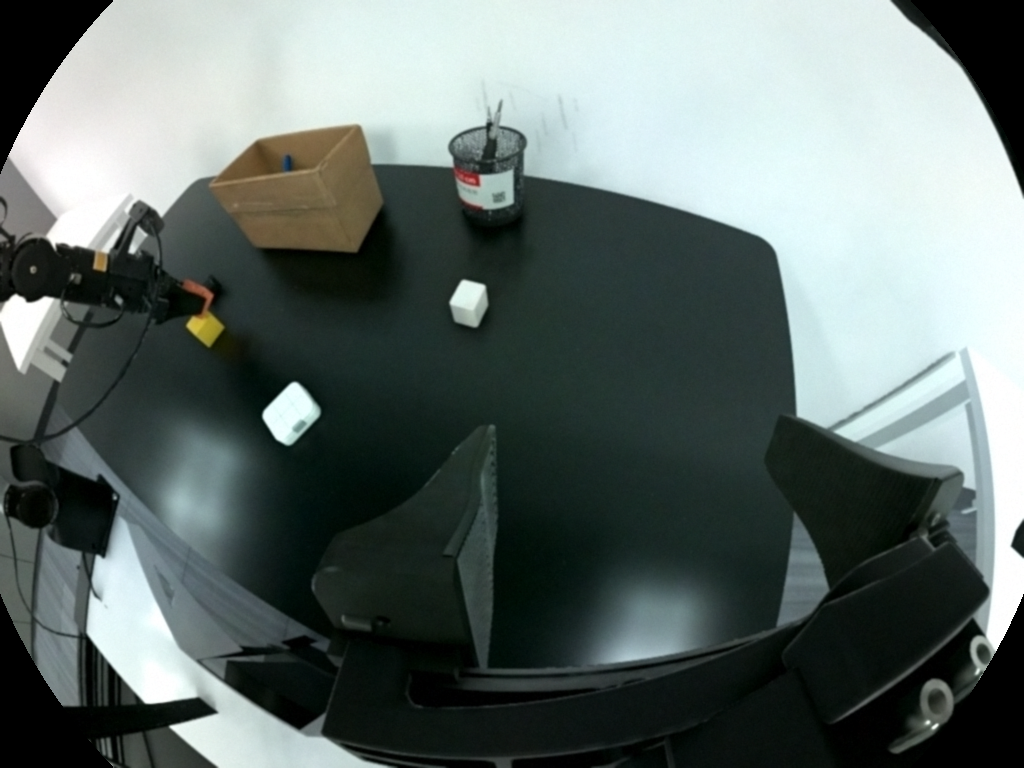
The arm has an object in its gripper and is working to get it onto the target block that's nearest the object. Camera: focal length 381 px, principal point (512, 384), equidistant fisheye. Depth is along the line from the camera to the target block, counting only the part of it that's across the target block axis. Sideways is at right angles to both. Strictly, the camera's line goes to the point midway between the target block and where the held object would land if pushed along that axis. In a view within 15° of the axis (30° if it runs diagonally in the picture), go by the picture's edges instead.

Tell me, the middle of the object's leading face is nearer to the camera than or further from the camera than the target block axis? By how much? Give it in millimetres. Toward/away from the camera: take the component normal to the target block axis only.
Can't tell exactly from this view: somewhere between 5.0 mm nearer and 7.0 mm further. A closer look or another angle would help.
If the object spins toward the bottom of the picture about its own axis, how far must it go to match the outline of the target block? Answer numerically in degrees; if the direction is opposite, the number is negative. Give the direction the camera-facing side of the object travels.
0
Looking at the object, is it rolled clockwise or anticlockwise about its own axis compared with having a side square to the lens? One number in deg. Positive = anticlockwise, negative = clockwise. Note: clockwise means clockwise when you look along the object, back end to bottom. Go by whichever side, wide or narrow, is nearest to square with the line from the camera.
-9
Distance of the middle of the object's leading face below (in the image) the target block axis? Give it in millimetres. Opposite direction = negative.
-20.0
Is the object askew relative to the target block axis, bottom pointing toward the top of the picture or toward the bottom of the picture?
up
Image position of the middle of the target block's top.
(198, 319)
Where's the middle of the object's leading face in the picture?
(203, 303)
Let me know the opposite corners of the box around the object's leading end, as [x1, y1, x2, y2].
[193, 287, 213, 320]
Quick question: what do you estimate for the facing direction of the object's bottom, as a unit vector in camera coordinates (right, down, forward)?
[0.18, 0.14, 0.97]
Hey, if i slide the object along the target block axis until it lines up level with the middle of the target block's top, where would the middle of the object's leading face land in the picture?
(208, 308)
